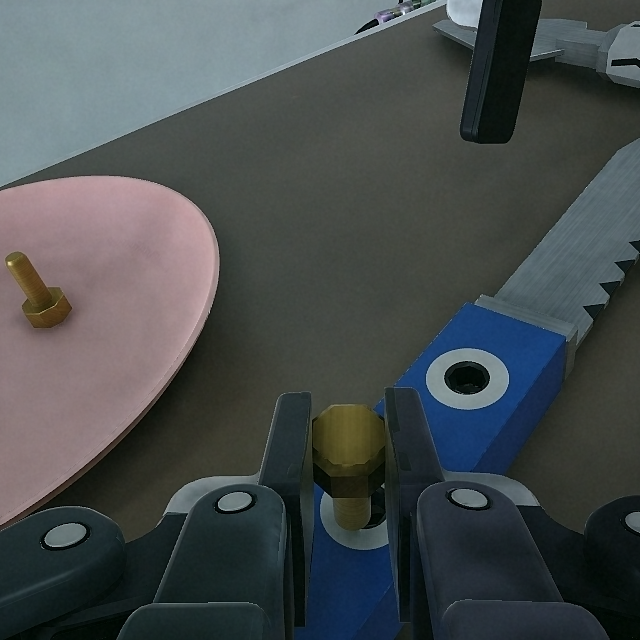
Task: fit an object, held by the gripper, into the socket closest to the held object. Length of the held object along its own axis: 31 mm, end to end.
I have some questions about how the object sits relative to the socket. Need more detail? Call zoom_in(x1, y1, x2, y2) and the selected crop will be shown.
zoom_in(290, 440, 450, 600)
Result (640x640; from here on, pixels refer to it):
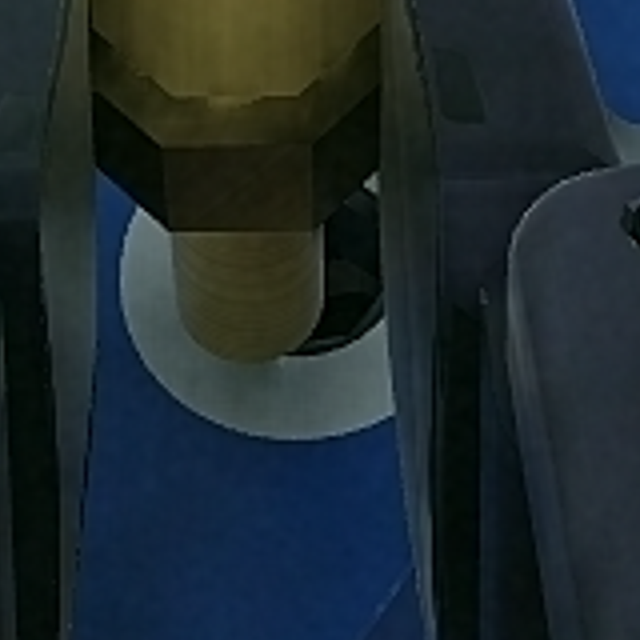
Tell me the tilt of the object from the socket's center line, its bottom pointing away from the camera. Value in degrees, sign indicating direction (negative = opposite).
2.5
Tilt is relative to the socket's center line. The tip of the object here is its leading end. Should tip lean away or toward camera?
toward
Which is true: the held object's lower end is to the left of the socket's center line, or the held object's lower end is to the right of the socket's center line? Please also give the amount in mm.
Left, 3.6 mm
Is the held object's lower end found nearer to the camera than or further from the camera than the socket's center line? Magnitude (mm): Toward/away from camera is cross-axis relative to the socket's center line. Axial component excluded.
Nearer, 3.7 mm
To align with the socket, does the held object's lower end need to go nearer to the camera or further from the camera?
Further
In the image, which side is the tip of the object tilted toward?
Left
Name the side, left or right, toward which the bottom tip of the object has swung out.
left
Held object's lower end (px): (250, 312)
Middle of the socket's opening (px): (301, 260)
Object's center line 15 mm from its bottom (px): (242, 162)
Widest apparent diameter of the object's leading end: 138 px
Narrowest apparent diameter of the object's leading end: 127 px
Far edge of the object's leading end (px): (233, 251)
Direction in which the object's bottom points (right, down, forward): [0.06, 0.73, 0.69]
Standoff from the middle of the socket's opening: 2.6 mm
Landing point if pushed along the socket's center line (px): (257, 336)
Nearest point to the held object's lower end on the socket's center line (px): (295, 235)
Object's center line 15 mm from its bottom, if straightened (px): (202, 161)
